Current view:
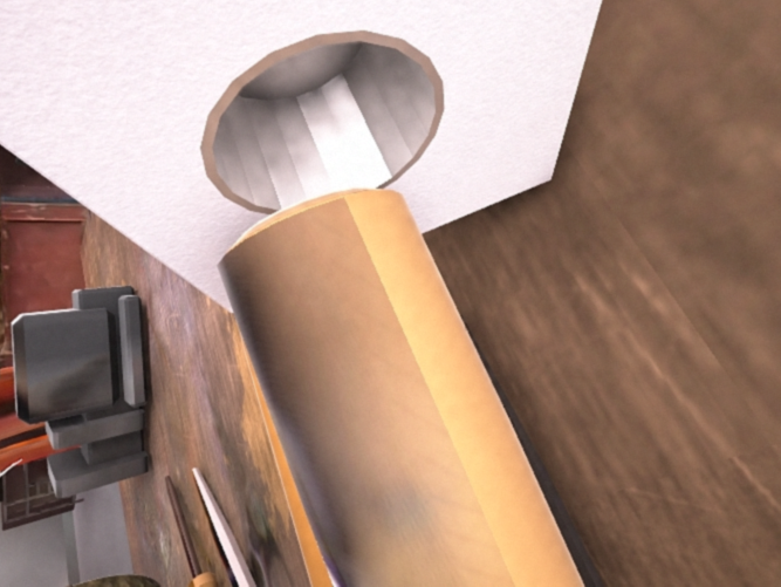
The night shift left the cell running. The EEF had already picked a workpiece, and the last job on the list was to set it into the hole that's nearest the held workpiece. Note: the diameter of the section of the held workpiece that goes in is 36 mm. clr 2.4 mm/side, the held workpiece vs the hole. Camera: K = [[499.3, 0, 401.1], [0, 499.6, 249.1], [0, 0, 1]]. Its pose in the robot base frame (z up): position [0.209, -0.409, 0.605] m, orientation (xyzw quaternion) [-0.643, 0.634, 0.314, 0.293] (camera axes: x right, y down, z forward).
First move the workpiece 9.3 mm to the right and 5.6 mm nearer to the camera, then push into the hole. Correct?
No. Swing the workpiece's rear end 18° nearer to the camera, pivoting on its leading end. Then make that move, and guide it straight in.

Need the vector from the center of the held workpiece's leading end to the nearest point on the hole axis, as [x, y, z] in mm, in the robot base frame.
[6.0, -8.2, -3.8]

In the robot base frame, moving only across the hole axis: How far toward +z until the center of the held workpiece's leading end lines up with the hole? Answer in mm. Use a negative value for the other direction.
-3.8

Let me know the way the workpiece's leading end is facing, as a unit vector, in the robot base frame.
[0.90, 0.38, 0.21]
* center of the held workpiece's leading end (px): (308, 220)
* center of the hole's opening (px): (331, 140)
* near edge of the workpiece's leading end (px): (294, 198)
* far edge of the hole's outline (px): (350, 200)
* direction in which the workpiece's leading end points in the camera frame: [-0.40, -0.91, 0.13]
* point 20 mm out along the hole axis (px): (369, 229)
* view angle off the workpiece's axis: 75°
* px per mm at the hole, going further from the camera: 3.7
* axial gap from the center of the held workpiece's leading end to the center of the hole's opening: 10.5 mm
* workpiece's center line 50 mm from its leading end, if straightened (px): (415, 510)
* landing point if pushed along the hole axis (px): (291, 176)
